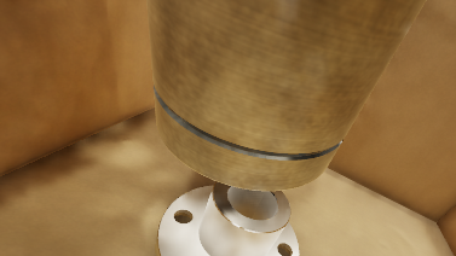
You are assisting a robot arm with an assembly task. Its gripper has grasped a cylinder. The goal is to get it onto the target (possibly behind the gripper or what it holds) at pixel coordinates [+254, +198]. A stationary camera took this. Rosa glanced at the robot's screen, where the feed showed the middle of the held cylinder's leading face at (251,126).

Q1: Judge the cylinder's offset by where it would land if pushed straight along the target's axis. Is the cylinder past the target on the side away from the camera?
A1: Yes
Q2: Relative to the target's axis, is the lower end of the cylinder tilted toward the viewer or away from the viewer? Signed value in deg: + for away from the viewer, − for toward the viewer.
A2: +9
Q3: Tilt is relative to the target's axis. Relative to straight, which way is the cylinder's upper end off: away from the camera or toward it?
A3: Its upper end is off toward the camera.
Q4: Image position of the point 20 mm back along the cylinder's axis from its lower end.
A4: (268,60)
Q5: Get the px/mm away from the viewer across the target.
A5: 1.9
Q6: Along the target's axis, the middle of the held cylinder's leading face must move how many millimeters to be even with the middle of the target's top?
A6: 23 mm
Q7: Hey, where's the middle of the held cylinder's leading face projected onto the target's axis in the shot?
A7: (280,146)
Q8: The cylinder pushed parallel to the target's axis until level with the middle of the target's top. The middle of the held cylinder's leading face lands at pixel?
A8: (230,180)
